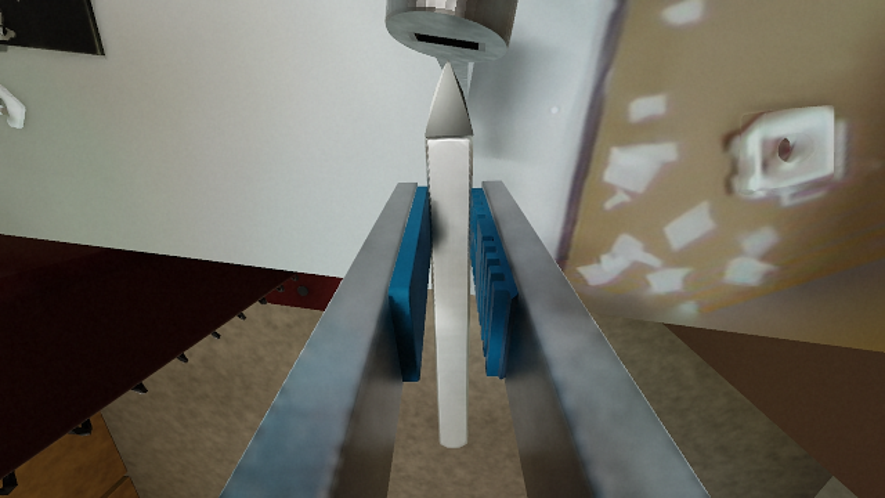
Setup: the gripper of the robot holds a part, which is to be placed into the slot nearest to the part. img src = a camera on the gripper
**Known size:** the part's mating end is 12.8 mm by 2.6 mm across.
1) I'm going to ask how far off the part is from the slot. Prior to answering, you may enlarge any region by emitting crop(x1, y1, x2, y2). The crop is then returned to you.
crop(320, 0, 560, 240)
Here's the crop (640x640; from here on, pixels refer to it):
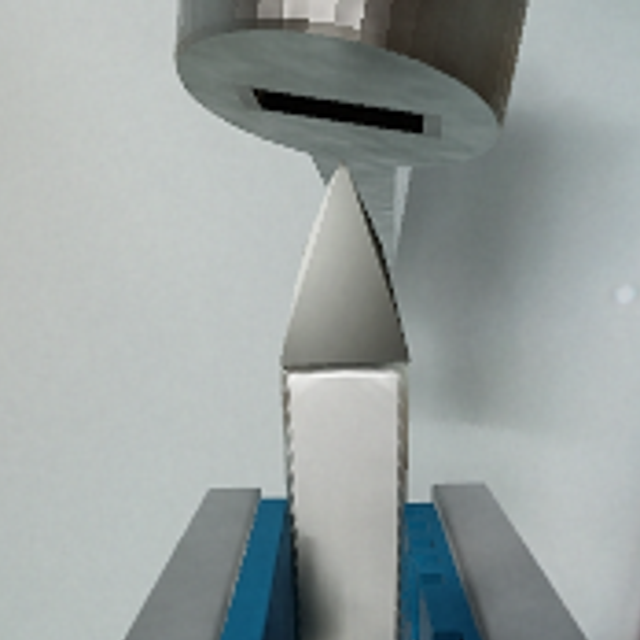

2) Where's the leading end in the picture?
(341, 155)

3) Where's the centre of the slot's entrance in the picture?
(339, 111)

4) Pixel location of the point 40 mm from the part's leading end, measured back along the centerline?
(348, 588)

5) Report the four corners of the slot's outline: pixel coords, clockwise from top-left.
(250, 88), (423, 114), (423, 134), (261, 109)

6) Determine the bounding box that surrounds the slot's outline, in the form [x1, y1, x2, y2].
[250, 88, 423, 134]

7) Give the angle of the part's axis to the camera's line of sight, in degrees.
78.7 deg

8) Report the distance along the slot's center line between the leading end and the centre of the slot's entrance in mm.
3 mm

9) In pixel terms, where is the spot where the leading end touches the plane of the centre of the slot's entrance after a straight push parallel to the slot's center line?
(347, 113)

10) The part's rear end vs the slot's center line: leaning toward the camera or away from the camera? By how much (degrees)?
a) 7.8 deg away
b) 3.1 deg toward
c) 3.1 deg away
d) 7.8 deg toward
c

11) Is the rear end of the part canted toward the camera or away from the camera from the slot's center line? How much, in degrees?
Away, 3.1 deg

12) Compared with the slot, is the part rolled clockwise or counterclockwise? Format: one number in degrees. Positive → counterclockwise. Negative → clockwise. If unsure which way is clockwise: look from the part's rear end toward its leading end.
-6.4

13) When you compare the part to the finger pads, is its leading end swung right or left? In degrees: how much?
Left, 0.2 deg
